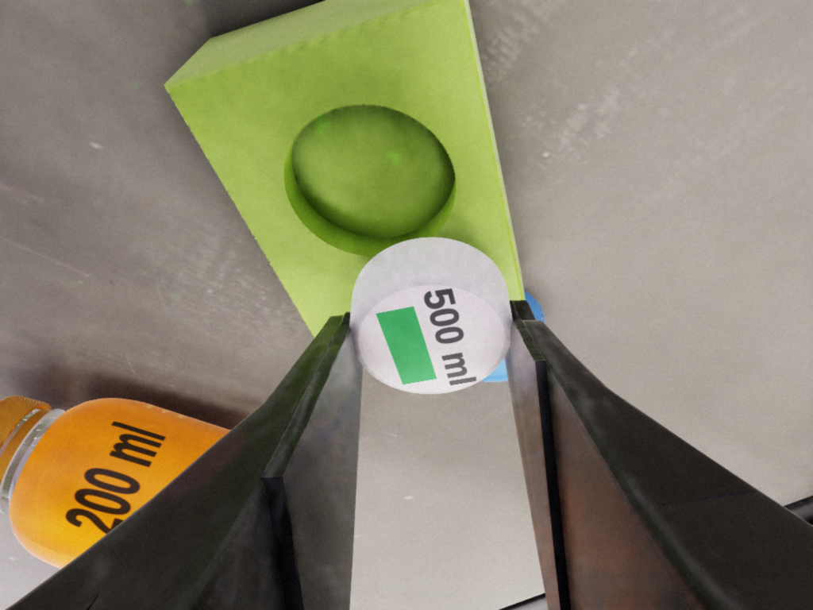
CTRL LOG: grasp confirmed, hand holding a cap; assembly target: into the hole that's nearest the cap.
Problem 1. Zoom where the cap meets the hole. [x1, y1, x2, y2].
[180, 20, 590, 430]
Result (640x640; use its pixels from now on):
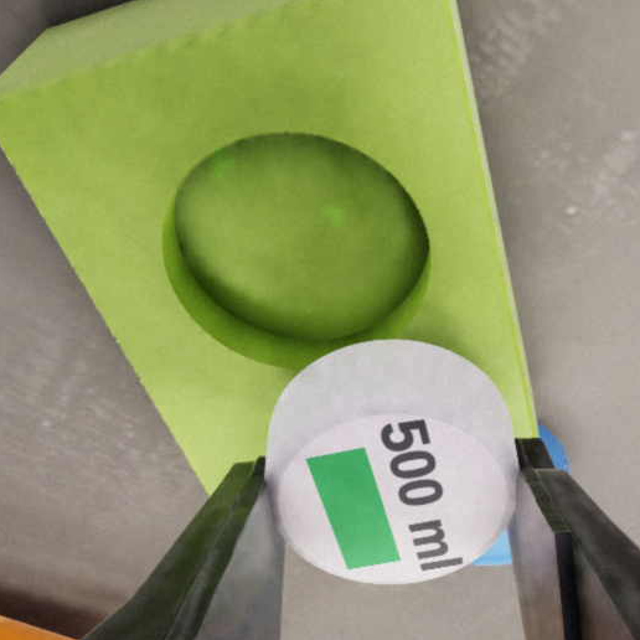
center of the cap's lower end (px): (389, 442)
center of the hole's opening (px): (296, 264)
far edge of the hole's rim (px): (290, 368)
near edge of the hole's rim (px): (303, 133)
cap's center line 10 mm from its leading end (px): (391, 492)
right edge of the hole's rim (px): (429, 279)
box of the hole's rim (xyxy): [162, 132, 430, 369]
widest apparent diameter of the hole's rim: 272 px
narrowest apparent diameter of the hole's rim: 233 px
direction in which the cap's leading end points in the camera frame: [0.01, -0.63, 0.78]
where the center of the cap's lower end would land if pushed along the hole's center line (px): (392, 377)
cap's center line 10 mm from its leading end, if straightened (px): (387, 496)
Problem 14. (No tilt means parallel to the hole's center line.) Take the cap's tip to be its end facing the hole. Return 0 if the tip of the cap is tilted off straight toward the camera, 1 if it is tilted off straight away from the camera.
1
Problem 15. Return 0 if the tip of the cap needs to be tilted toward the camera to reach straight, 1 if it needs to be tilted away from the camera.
0
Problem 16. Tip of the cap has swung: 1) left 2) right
1
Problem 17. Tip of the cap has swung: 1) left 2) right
1
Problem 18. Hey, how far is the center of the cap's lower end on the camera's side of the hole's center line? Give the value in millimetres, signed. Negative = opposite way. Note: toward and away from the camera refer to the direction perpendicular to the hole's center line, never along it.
-17.2
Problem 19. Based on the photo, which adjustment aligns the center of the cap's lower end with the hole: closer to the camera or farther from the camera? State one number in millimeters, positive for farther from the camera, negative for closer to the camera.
-17.2
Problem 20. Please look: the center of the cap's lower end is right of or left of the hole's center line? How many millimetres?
right, 15.1 mm
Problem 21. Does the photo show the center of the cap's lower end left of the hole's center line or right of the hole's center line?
right
